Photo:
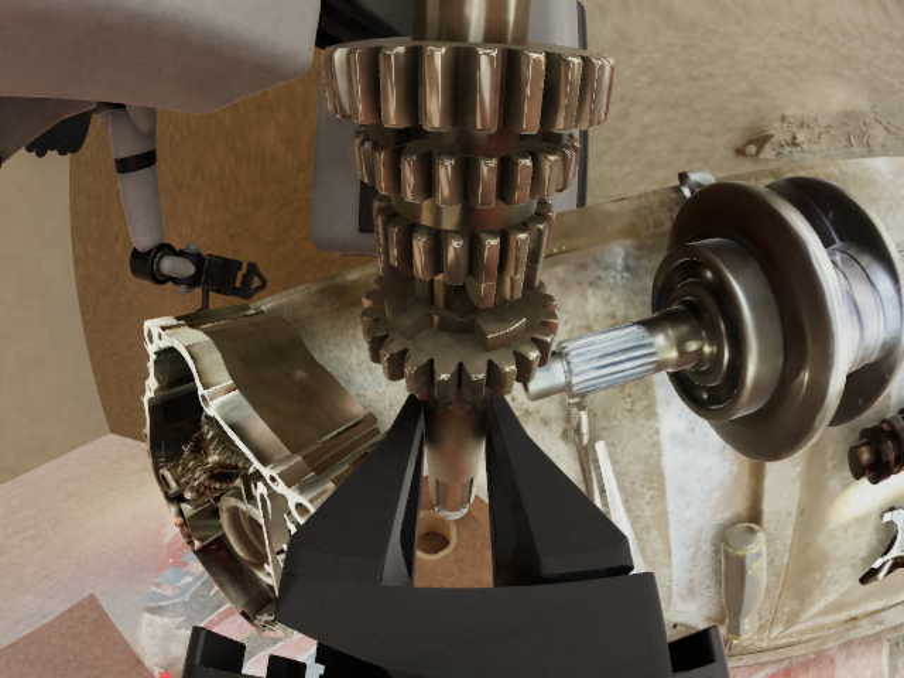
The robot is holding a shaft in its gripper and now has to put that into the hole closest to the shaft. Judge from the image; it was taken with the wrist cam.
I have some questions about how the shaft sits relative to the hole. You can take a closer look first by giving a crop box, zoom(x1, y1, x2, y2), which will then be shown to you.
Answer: zoom(370, 430, 560, 620)
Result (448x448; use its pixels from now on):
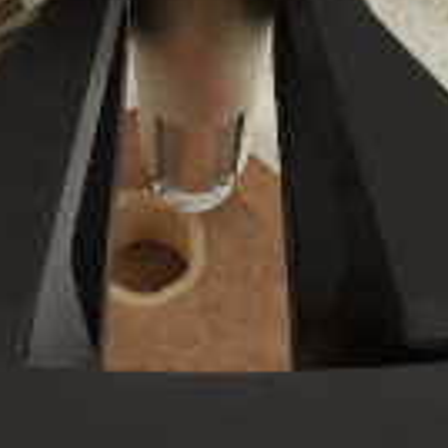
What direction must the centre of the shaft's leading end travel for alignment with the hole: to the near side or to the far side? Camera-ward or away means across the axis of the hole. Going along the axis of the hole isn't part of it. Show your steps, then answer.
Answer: Leading end at [192, 175], hole at [142, 246]
Gap along the axis ≈ 18.1 mm
Pushed straight in, it lands at [191, 204]
Its miss has a component of 40.2 px to the far side
Scale that way ≈ 4.15 px/mm
Offset = 40.2 / 4.15 = 9.7 mm
Answer: near side
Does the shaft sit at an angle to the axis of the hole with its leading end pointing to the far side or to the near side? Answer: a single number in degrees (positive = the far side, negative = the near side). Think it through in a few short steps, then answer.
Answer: If it were straight, the shaft would be seen about 21° from end-on
It's seen about 22° from end-on
Its tail end leans 22 - 21 = 1° to the far side, so its leading end points to the near side
Answer: -1
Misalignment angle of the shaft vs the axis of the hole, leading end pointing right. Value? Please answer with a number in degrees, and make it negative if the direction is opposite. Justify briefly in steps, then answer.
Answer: Leading end at [192, 175]
50 mm back along its center line: [197, 62]
If it were straight, that would be at [196, 65]
The difference has a component of 1.5 px right
At about 6.19 px/mm, that's 1.5 / 6.19 = 0.2 mm
Its tail end leans asin(0.2 / 50) = 0° that way
Answer: 0
